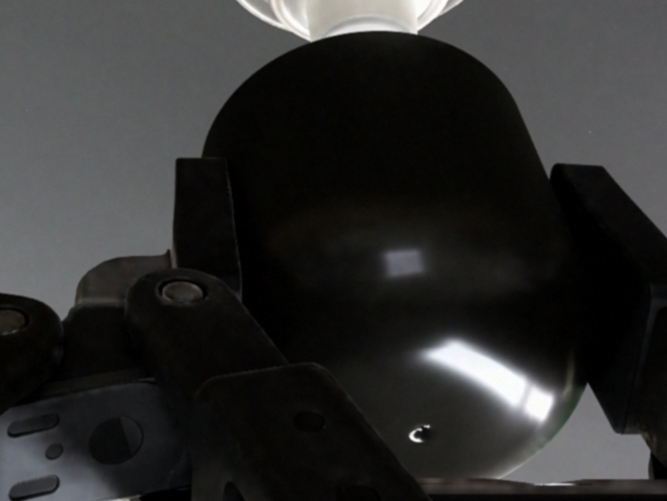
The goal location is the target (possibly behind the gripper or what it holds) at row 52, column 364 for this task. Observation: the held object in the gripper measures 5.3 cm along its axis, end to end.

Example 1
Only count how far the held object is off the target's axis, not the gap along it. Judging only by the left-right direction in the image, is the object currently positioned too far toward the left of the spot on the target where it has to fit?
Yes
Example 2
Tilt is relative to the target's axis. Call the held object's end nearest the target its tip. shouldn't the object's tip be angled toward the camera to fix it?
yes
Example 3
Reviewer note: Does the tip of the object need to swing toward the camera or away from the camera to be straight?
The tip needs to swing 21.1° toward the camera.
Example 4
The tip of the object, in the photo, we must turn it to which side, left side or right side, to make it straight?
right
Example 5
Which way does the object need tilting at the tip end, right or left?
Right
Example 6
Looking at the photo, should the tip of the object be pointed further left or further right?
It should be pointed further right.
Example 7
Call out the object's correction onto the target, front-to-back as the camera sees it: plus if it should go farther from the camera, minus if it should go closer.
-2.6 mm
